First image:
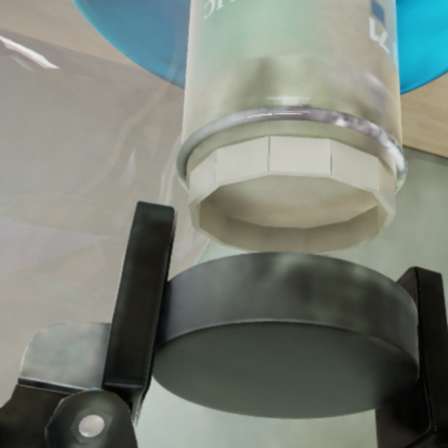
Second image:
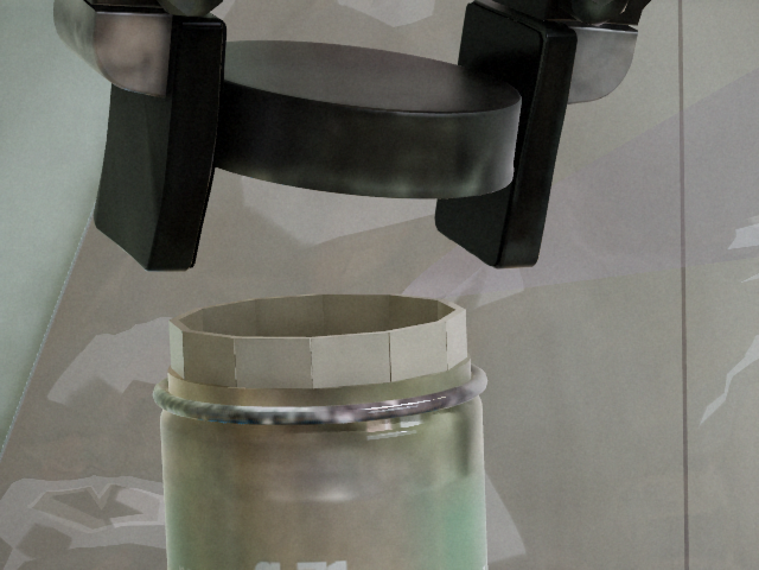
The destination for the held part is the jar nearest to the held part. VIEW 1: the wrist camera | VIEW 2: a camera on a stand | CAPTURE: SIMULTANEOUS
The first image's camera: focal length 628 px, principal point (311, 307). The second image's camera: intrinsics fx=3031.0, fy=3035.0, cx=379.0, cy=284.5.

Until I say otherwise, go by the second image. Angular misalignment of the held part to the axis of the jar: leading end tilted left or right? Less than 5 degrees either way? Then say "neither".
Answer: Left
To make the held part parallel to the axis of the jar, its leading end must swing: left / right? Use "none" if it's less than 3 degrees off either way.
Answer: Right
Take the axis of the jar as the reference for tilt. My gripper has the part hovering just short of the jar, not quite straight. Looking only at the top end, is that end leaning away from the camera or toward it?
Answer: Toward the camera.
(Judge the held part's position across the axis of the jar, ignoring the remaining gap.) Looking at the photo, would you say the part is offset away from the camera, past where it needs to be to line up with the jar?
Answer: No
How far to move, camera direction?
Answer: 3.6 mm away from the camera.
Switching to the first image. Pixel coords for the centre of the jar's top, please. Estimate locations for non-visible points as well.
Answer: (291, 220)
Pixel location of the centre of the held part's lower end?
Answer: (287, 319)
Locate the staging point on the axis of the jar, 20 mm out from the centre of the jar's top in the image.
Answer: (290, 310)
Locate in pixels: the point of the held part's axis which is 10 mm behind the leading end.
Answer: (285, 368)
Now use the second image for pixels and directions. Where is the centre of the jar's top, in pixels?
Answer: (316, 314)
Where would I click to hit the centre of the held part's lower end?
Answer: (343, 157)
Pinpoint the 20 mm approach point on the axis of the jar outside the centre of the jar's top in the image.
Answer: (311, 180)
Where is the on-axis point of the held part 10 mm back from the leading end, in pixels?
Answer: (351, 90)
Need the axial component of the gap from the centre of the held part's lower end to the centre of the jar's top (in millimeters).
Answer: 23.6 mm
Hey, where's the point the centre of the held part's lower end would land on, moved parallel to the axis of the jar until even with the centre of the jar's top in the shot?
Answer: (349, 317)
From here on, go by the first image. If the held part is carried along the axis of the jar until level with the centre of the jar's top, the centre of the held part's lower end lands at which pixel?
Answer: (288, 208)
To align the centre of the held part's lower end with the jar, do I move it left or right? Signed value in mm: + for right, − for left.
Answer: 0.8
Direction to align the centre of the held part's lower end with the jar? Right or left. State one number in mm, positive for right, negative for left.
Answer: 0.8
